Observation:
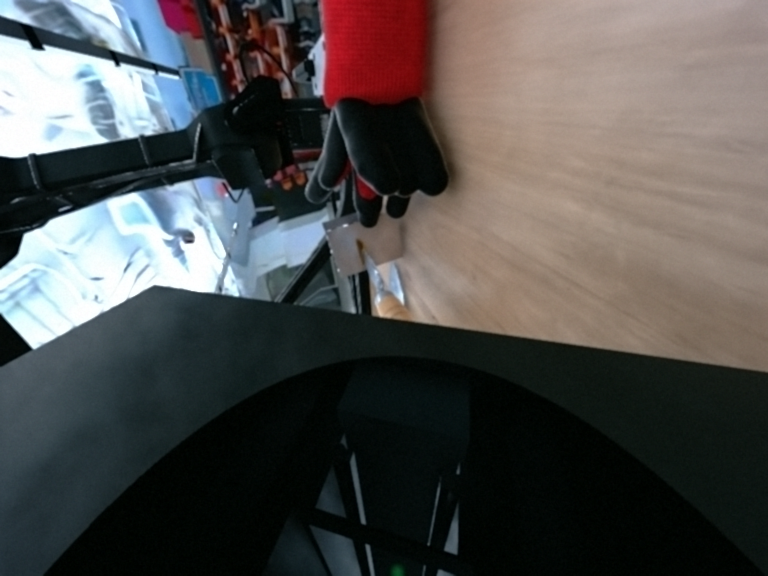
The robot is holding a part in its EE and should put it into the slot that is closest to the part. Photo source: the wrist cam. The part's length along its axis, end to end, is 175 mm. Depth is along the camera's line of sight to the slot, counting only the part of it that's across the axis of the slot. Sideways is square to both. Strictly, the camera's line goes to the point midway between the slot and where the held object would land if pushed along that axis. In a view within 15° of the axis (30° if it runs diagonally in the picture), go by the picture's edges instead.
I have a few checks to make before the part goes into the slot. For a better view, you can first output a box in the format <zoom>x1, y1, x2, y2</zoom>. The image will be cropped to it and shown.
<zoom>310, 220, 410, 320</zoom>
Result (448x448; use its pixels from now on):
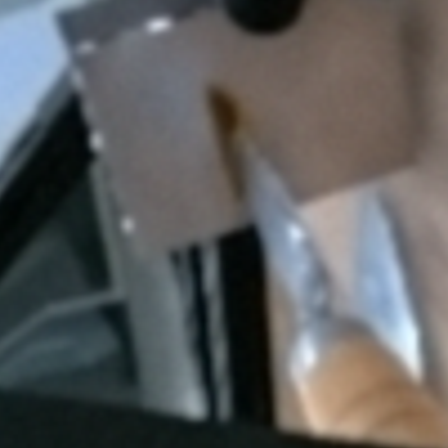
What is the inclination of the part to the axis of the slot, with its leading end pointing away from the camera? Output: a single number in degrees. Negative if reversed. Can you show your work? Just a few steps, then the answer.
Leading end at (233, 145)
50 mm back along its center line: (306, 259)
If it were straight, that would be at (307, 272)
The difference has a component of 11.7 px closer to the camera
At about 4.54 px/mm, that's 11.7 / 4.54 = 2.6 mm
Its rear end leans asin(2.6 / 50) = 3° that way, so its leading end points farther from the camera
Final answer: 3
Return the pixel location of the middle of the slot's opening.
(238, 142)
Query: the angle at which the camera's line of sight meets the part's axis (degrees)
28 degrees
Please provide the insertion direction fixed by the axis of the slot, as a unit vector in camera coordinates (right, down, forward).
[-0.32, -0.55, 0.77]
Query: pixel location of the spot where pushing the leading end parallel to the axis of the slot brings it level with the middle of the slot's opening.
(230, 141)
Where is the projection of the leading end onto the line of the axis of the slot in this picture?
(241, 146)
